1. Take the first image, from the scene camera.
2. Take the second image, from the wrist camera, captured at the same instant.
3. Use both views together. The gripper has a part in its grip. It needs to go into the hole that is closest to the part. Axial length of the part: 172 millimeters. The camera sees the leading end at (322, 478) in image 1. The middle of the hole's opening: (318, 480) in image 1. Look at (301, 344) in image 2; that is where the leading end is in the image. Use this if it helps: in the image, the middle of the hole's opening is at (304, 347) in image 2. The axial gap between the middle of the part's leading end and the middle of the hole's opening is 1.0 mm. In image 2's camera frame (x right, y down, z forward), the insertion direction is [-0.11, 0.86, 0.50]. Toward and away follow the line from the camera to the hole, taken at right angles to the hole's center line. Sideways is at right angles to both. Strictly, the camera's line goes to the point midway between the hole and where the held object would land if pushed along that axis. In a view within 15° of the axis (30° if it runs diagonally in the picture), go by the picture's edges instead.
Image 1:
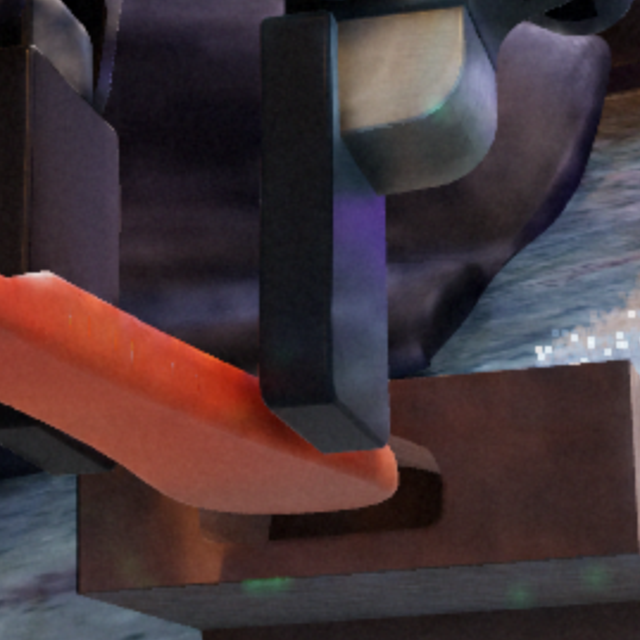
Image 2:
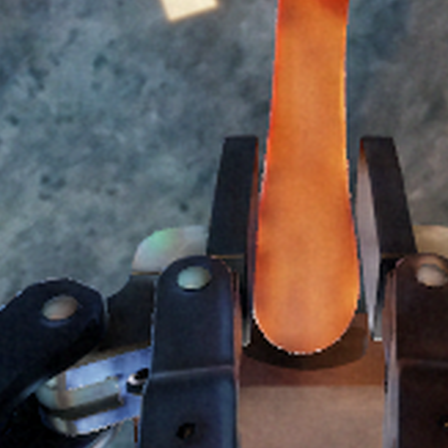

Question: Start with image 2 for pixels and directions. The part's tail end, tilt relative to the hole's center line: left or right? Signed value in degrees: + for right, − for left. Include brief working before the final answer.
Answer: Leading end at (301, 344)
50 mm back along its center line: (311, 160)
If it were straight, that would be at (314, 167)
The difference has a component of 3.7 px left
At about 4.95 px/mm, that's 3.7 / 4.95 = 0.7 mm
Its tail end leans asin(0.7 / 50) = 1° that way, so its leading end points right
So: -1

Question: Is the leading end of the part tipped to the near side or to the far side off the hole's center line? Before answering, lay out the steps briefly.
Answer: If it were straight, the part would be seen about 43° from end-on
It's seen about 46° from end-on
Its tail end leans 46 - 43 = 3° to the far side, so its leading end points to the near side
So: near side

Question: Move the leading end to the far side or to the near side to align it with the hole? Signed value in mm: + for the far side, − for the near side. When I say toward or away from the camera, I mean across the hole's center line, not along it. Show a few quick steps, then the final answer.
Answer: Image 2: leading end at (301, 344), hole at (304, 347)
Image 1: leading end at (322, 478), hole at (318, 480)
Let g be the gap along the axis, d the offset away from image 2's camera, and s the offset to the right in image 2
s ≈ -0.8 mm
In image 2 it looks 0.7 mm out along the axis: 0.69 g + 0.73 d = 0.7
In image 1 it looks -0.4 mm across the axis (down is positive): 0.86 d + 0.5 s = -0.4
Solving: g = 1.0 mm, d = 0.0 mm
So: 0.0
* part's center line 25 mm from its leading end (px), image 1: (252, 446)
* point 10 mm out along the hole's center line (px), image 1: (291, 464)
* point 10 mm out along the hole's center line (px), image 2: (307, 316)
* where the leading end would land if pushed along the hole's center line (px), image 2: (301, 347)
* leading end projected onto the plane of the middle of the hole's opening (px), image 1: (325, 480)
